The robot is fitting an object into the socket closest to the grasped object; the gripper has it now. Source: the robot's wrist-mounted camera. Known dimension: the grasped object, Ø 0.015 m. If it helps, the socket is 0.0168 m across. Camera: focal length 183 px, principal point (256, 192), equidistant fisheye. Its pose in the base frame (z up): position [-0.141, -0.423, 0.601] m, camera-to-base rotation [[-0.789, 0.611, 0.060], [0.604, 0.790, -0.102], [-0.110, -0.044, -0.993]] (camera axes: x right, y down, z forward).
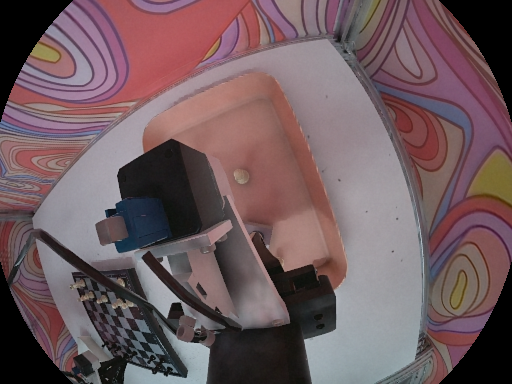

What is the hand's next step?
It's lined up and straight, so slide it straight in.

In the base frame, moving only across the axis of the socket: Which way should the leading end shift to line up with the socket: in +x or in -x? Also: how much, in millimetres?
0.3 mm -x

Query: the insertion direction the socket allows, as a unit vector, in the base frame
[0.00, 0.00, -1.00]

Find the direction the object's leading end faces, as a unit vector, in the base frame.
[-0.03, 0.02, -1.00]

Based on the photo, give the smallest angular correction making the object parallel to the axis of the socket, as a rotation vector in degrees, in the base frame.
[-1, -2, 0]

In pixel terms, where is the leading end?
(255, 238)

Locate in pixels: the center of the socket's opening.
(256, 237)

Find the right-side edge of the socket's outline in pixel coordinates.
(264, 238)

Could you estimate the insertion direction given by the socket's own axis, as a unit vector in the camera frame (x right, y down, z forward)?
[0.11, 0.04, 0.99]

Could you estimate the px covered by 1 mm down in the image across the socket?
0.9

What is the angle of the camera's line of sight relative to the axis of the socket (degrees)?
13

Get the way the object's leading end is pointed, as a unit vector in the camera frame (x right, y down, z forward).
[0.14, 0.04, 0.99]

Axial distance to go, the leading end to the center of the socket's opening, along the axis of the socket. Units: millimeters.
Unclear from nearly end-on: about 0 to 16 mm. A look from the side would settle it.

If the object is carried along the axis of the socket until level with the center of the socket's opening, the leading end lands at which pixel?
(256, 237)
